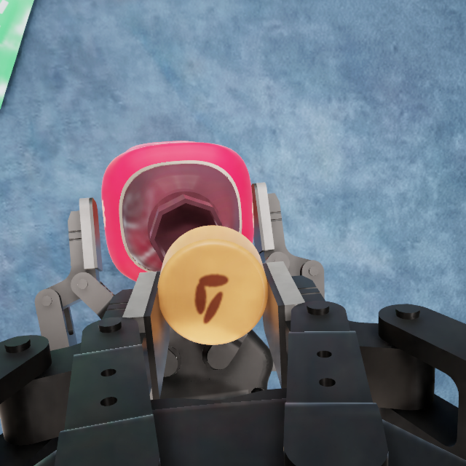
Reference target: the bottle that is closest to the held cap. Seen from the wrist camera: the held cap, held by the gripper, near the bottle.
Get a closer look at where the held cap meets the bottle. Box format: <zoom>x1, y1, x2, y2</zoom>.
<zoom>80, 160, 280, 360</zoom>
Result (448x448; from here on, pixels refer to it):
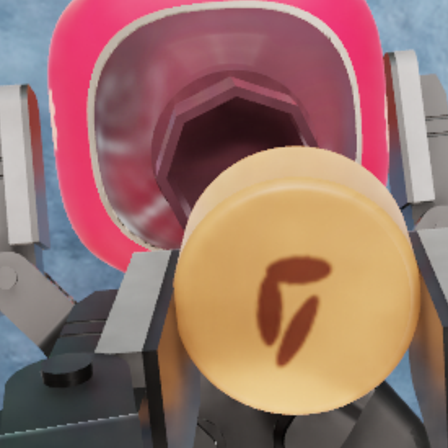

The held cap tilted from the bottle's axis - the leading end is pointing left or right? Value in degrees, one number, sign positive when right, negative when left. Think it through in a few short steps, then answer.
Leading end at (296, 257)
10 mm back along its center line: (297, 280)
If it were straight, that would be at (305, 276)
The difference has a component of 8.4 px left
At about 7.94 px/mm, that's 8.4 / 7.94 = 1.1 mm
Its tail end leans asin(1.1 / 10) = 6° that way, so its leading end points right
Answer: 6

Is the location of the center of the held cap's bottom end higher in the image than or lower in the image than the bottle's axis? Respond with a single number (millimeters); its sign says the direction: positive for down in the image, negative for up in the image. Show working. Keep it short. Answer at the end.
Leading end at (296, 257), bottle at (242, 171)
Gap along the axis ≈ 18.8 mm
Pushed straight on, it lands at (282, 226)
Its miss has a component of 56.1 px down in the image
Scale that way ≈ 6.67 px/mm
Offset = 56.1 / 6.67 = 8.4 mm
Answer: 8.4

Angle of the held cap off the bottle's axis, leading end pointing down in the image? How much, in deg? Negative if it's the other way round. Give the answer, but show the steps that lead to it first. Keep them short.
Leading end at (296, 257)
10 mm back along its center line: (297, 280)
If it were straight, that would be at (305, 276)
The difference has a component of 3.9 px down in the image
At about 7.77 px/mm, that's 3.9 / 7.77 = 0.5 mm
Its tail end leans asin(0.5 / 10) = 3° that way, so its leading end points up in the image
Answer: -3

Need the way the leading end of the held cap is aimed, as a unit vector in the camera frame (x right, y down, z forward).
[-0.04, -0.22, 0.98]

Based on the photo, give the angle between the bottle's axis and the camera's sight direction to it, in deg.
11°

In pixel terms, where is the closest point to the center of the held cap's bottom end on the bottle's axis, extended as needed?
(252, 196)

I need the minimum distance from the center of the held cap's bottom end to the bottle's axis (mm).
10.2 mm
